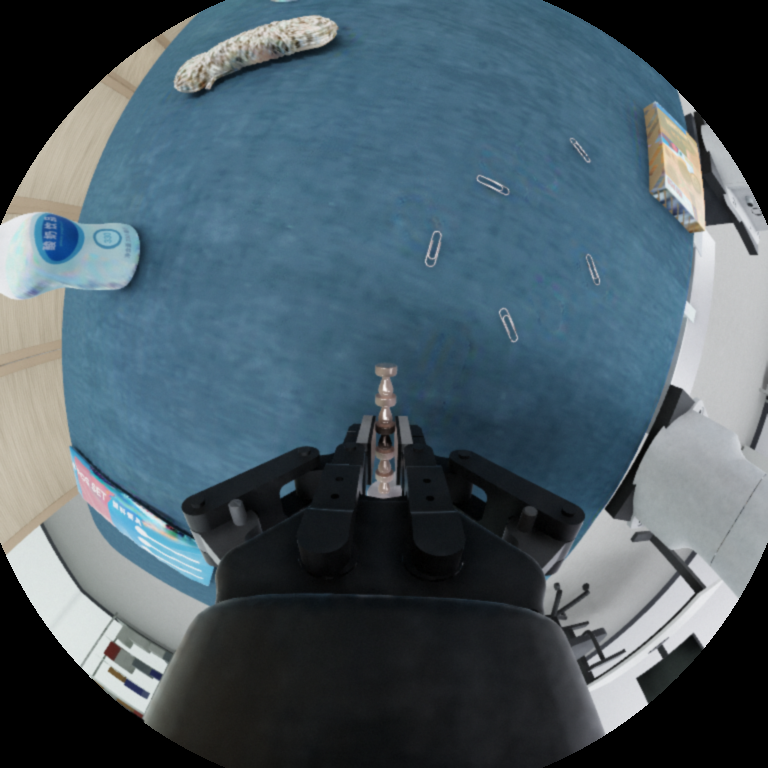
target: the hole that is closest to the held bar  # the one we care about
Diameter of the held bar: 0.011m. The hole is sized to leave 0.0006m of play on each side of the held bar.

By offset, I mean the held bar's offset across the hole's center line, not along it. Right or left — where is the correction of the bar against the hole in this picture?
Right

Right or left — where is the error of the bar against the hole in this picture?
Left

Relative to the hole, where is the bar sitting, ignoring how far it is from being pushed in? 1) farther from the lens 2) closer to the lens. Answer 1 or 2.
2

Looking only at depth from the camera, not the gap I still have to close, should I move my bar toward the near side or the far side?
Toward the far side.

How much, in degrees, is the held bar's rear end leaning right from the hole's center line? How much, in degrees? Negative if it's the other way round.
+0.2

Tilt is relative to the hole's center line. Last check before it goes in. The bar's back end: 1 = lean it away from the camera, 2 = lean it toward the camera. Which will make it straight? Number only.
1

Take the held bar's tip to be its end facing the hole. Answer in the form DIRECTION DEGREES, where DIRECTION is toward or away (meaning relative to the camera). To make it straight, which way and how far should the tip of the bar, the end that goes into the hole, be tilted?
toward 3.4
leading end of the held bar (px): (384, 491)
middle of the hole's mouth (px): (394, 492)
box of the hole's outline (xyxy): [385, 486, 404, 497]
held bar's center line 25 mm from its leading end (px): (384, 458)
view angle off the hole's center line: 53.6°
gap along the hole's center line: 1.2 mm
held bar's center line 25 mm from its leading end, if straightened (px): (384, 457)
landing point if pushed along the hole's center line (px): (384, 493)
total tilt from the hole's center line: 3.4°
